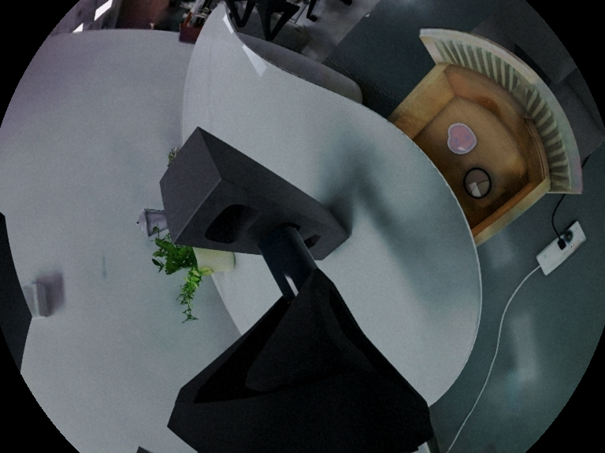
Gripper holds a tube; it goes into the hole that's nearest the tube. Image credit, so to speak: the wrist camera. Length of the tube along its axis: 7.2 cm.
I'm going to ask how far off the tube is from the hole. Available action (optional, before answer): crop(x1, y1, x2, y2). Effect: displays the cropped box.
crop(200, 160, 330, 290)
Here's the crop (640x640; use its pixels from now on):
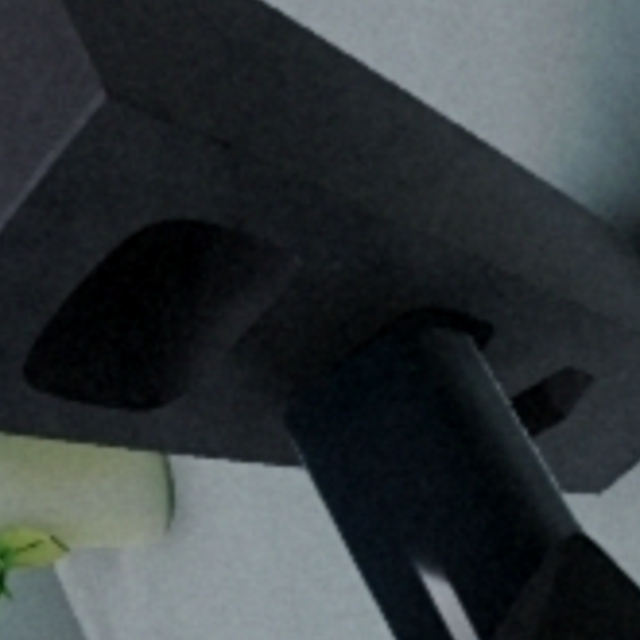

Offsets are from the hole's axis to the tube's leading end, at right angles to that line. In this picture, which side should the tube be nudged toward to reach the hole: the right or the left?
It should be nudged toward the right.

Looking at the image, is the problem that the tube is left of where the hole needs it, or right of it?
It's left of it.

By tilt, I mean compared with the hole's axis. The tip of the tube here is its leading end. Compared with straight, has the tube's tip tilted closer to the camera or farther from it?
Closer to the camera.

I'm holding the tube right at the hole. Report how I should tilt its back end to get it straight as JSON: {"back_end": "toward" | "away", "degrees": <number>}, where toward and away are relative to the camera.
{"back_end": "toward", "degrees": 6.7}

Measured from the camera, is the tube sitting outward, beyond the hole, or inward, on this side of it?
Inward

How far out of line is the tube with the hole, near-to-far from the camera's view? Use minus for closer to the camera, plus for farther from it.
-9 mm
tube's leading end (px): (372, 377)
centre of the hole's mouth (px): (391, 378)
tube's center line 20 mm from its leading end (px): (454, 527)
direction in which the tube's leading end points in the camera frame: [-0.48, -0.81, 0.33]
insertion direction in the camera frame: [-0.52, -0.74, 0.43]
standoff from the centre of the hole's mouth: 3 mm
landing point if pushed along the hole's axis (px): (359, 357)
